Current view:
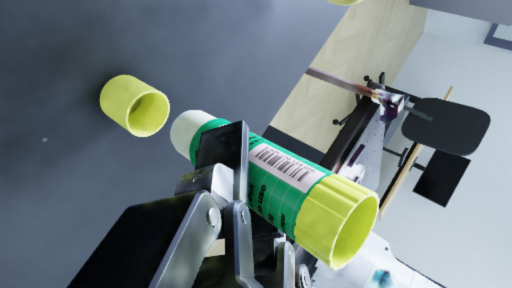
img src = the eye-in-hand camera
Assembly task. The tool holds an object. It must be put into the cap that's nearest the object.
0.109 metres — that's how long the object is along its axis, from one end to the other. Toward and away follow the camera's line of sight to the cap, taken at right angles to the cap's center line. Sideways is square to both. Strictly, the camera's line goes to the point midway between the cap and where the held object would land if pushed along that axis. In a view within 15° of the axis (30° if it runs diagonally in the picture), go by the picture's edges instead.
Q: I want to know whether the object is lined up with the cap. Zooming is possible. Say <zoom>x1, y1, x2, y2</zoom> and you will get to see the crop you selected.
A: <zoom>70, 10, 330, 270</zoom>
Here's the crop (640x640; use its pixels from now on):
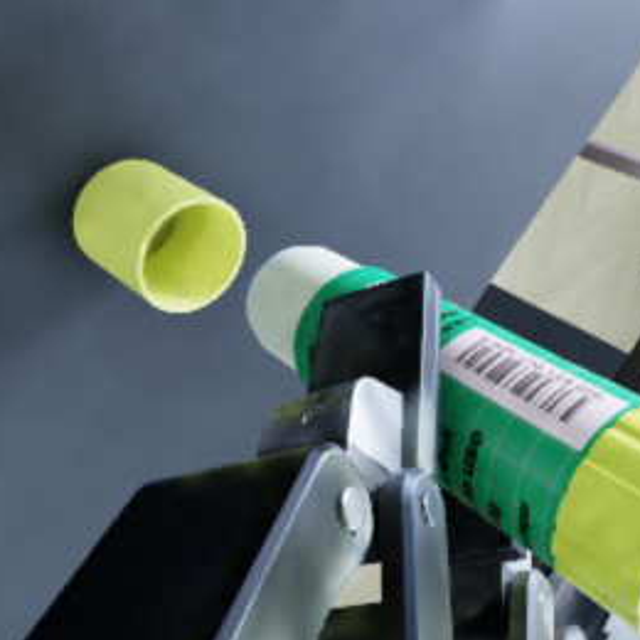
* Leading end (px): [293, 296]
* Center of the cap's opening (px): [194, 256]
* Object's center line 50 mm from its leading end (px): [431, 380]
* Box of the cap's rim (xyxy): [143, 203, 241, 307]
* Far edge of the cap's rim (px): [229, 278]
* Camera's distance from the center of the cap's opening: 19.7 cm
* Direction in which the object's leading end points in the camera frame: [-0.67, -0.35, 0.65]
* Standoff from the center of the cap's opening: 0.0282 m
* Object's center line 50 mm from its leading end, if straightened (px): [457, 398]
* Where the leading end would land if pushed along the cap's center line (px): [219, 250]

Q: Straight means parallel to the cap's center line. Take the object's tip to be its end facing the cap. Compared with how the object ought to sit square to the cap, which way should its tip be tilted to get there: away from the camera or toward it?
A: Toward it

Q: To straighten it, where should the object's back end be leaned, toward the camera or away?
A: It should be leaned away from the camera.

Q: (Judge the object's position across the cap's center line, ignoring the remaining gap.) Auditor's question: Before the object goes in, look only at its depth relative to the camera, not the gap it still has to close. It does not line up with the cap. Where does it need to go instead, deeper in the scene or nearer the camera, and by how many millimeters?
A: Nearer the camera, 5.4 mm

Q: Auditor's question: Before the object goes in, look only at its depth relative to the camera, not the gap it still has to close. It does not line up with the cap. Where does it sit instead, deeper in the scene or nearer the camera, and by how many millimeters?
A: Deeper in the scene, 5.4 mm
